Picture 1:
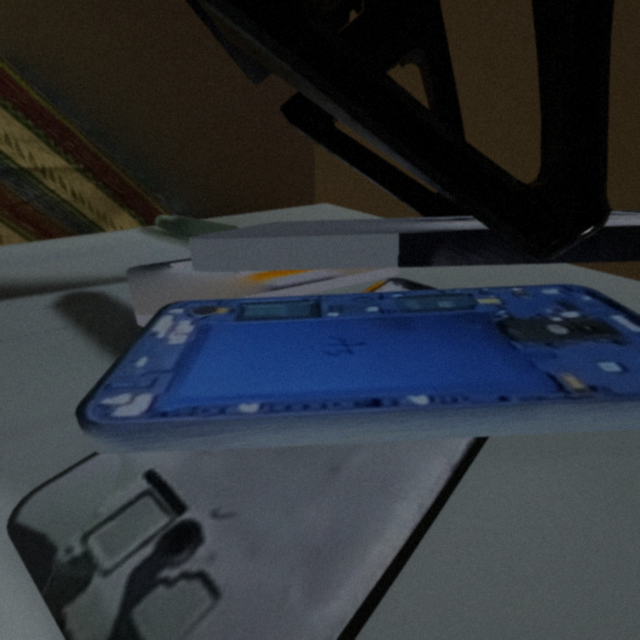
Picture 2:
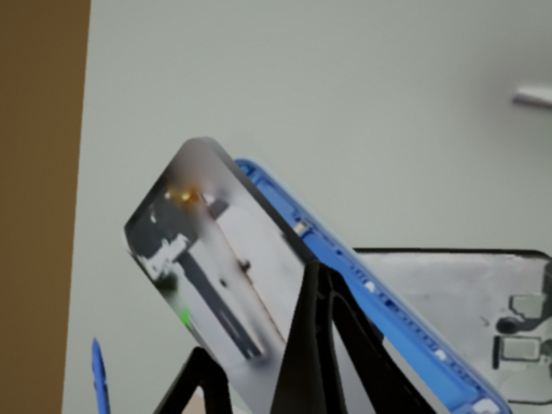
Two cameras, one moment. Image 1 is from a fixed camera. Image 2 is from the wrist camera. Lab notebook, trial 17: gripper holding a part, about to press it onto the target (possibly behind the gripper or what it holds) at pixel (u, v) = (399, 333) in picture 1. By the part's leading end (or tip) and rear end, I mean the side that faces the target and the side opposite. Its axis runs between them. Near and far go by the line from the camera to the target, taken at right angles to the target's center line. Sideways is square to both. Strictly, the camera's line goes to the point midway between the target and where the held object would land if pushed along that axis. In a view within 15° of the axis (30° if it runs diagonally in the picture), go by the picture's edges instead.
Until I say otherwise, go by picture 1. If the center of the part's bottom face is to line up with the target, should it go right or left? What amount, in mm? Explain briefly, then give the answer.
Leading end at [478, 244], target at [399, 333]
Gap along the axis ≈ 29.8 mm
Pushed straight on, it lands at [464, 335]
Its miss has a component of 64.7 px right
Scale that way ≈ 3.2 px/mm
Offset = 64.7 / 3.2 = 20.2 mm
Answer: Left, 20.2 mm

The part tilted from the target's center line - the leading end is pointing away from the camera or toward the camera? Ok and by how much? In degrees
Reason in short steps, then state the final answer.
Leading end at [478, 244]
10 mm back along its center line: [481, 209]
If it were straight, that would be at [484, 209]
The difference has a component of 1.0 px away from the camera
At about 0.66 px/mm, that's 1.0 / 0.66 = 1.5 mm
Its rear end leans asin(1.5 / 10) = 9° that way, so its leading end points toward the camera
Answer: Toward, 9°

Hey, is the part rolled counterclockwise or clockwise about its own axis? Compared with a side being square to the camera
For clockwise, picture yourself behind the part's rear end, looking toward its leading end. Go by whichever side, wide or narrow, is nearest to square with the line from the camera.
Counterclockwise

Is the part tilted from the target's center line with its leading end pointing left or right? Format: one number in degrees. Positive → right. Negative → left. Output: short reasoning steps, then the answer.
Leading end at [478, 244]
10 mm back along its center line: [481, 209]
If it were straight, that would be at [484, 209]
The difference has a component of 2.5 px left
At about 3.81 px/mm, that's 2.5 / 3.81 = 0.7 mm
Its rear end leans asin(0.7 / 10) = 4° that way, so its leading end points right
Answer: 4

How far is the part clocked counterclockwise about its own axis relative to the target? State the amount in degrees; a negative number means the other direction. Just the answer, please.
-6

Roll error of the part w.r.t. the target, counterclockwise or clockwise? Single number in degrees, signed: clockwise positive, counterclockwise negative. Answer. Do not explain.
6
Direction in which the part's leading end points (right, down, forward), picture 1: [0.04, 0.96, 0.28]
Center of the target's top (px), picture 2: [315, 325]
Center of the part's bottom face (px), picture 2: [268, 319]
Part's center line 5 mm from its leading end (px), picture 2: [263, 326]
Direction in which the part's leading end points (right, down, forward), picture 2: [0.42, -0.28, 0.87]
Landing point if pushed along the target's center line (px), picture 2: [289, 292]
